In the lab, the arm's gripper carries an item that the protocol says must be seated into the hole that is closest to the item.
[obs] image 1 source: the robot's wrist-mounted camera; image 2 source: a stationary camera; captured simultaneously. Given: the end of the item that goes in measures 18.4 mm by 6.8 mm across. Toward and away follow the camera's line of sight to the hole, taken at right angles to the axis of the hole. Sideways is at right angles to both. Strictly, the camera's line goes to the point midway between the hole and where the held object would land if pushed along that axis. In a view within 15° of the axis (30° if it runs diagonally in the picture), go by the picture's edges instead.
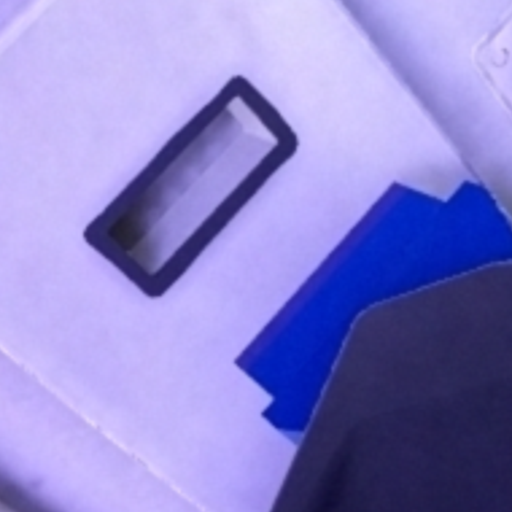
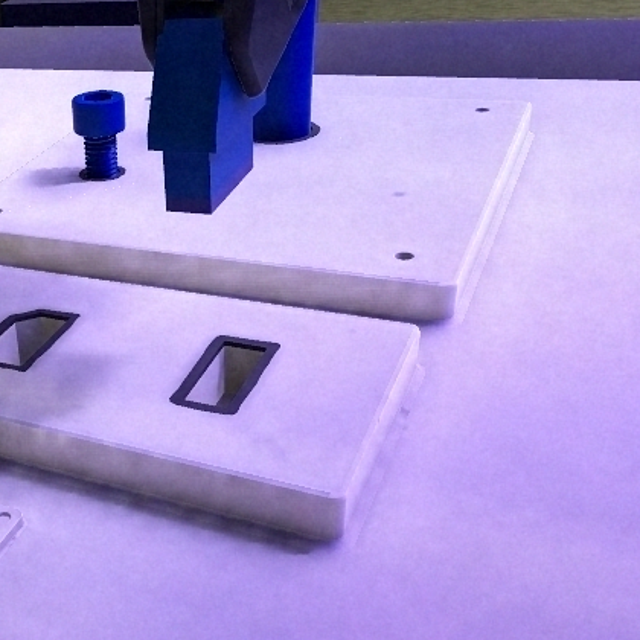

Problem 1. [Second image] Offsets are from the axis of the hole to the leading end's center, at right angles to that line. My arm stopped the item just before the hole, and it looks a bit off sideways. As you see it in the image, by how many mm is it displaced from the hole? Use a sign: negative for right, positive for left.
+2.0 mm
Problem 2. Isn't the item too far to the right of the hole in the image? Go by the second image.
No
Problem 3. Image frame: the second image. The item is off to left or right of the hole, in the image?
Left
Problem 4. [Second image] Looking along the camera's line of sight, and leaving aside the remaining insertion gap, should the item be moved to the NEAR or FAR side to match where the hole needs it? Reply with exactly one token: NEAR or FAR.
NEAR
